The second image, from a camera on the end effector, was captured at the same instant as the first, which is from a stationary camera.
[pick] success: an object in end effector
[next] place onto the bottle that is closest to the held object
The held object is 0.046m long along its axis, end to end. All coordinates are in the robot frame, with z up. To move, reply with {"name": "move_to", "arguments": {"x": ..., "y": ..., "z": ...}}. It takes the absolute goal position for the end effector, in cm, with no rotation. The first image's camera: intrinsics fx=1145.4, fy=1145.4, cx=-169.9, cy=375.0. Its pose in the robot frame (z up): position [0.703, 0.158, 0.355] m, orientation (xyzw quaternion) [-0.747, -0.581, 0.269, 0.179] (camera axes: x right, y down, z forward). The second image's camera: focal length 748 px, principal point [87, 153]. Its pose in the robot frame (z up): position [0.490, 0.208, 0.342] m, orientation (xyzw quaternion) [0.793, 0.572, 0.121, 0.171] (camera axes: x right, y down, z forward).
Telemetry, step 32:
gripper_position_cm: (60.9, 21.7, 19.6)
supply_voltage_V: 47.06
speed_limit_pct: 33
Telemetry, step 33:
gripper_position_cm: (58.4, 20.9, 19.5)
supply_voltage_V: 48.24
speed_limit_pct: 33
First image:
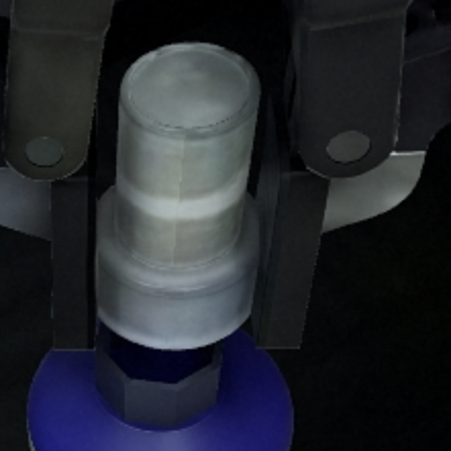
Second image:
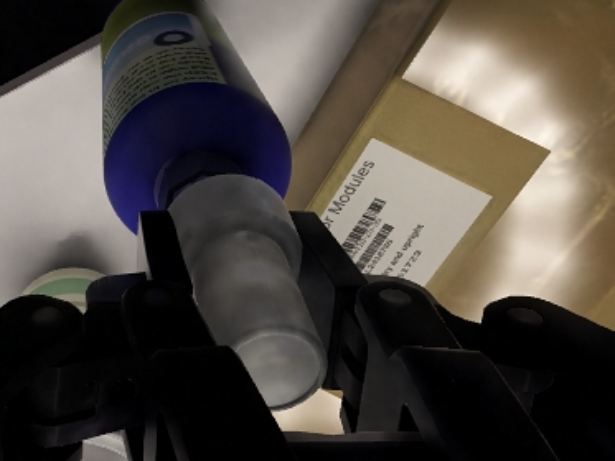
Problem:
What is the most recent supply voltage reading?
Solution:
48.24 V
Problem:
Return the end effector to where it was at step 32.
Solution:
{"name": "move_to", "arguments": {"x": 60.9, "y": 21.7, "z": 19.6}}
